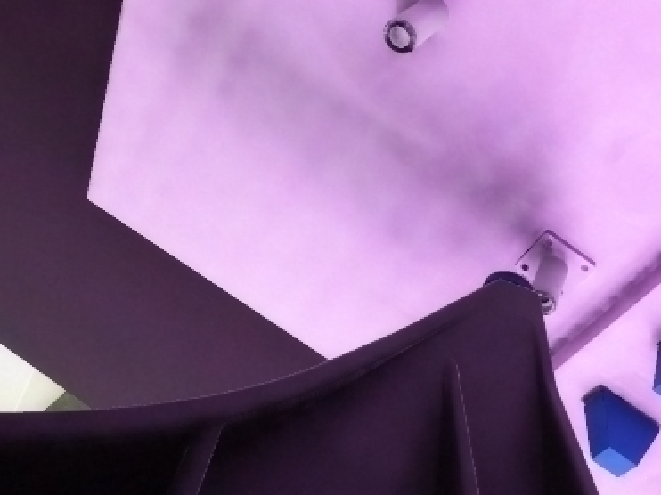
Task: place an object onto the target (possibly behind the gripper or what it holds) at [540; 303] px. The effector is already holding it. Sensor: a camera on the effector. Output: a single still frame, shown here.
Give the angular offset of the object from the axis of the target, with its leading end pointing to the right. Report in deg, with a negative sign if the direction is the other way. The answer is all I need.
1
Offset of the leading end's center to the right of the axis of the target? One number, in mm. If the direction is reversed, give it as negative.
-9
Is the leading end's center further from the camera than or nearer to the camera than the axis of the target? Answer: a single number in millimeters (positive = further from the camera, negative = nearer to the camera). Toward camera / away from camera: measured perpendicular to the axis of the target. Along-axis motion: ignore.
-2
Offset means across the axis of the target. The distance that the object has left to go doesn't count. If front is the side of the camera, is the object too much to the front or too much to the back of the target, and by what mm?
Too much to the front, 2 mm.
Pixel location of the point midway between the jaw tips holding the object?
x=500, y=304
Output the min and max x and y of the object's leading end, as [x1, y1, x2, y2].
[484, 269, 536, 313]
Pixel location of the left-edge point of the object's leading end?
x=484, y=281
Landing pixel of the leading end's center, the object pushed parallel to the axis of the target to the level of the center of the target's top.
x=512, y=286
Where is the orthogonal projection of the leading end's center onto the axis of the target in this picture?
x=538, y=309
